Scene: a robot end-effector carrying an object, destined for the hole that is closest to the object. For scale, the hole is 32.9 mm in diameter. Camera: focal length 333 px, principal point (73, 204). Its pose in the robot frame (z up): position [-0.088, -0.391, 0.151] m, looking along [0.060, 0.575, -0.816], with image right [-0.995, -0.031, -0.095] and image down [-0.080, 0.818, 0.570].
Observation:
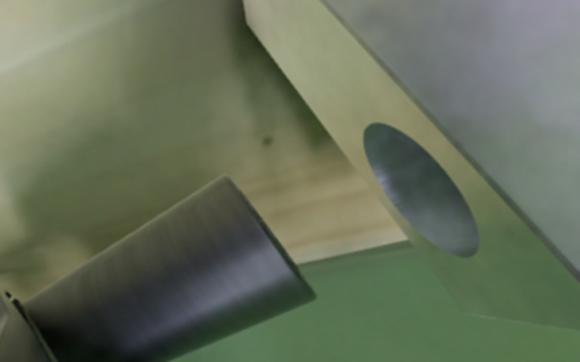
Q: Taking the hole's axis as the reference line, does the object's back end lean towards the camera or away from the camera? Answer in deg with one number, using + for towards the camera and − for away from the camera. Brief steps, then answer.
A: If it were straight, the object would be seen about 88° from end-on
It's seen about 91° from end-on
Its back end leans 91 - 88 = 3° away from the camera, so its leading end points towards the camera
Answer: -3

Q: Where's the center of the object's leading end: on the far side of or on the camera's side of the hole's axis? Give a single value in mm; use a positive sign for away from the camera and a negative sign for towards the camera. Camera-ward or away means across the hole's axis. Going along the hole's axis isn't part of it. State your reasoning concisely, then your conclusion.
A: Leading end at (269, 230), hole at (412, 187)
Gap along the axis ≈ 29.3 mm
Pushed straight in, it lands at (432, 166)
Its miss has a component of 29.7 px towards the camera
Scale that way ≈ 2.19 px/mm
Offset = 29.7 / 2.19 = 13.6 mm
Answer: -13.6

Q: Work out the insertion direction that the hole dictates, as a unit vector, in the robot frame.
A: [-0.78, -0.62, 0.00]

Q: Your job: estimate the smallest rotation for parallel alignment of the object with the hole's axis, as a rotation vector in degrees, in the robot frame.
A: [-2, 2, -7]

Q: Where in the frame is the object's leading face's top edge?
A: (227, 173)

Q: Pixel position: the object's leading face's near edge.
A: (268, 230)

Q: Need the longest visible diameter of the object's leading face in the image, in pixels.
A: 156 px

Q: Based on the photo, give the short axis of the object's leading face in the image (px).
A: 2 px

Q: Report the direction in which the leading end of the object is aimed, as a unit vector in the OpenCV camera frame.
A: [0.73, -0.55, -0.41]

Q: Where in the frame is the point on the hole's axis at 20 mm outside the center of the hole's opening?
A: (313, 225)

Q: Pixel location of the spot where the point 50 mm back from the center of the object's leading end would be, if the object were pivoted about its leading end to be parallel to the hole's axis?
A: (86, 303)
